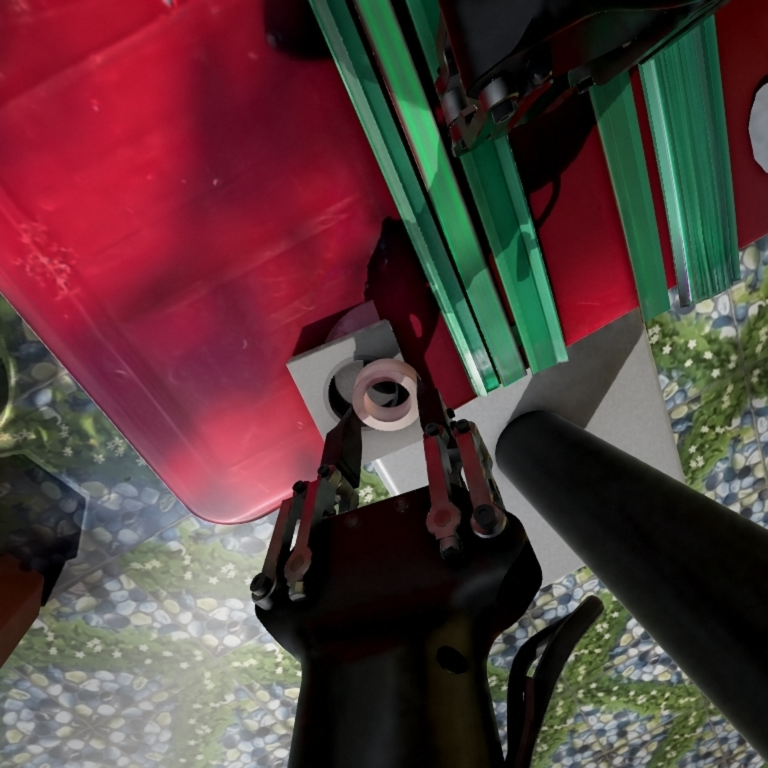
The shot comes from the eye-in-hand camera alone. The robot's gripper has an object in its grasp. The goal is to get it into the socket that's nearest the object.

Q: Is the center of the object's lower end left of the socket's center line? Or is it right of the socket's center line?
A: right

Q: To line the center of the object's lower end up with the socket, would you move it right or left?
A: left

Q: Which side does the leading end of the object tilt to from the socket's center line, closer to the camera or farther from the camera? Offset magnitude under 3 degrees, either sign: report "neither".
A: closer

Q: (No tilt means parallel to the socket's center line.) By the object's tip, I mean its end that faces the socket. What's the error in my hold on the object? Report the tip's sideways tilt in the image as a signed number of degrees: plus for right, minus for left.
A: 13°

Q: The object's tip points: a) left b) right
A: b
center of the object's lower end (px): (388, 388)
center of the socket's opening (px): (363, 394)
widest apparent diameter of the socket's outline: 70 px
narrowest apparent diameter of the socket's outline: 67 px
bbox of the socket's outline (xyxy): [328, 359, 398, 426]
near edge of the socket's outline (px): (351, 361)
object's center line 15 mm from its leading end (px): (387, 400)
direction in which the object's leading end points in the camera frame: [0.03, -0.48, 0.88]
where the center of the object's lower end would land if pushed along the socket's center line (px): (386, 385)
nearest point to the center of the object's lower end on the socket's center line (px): (364, 397)
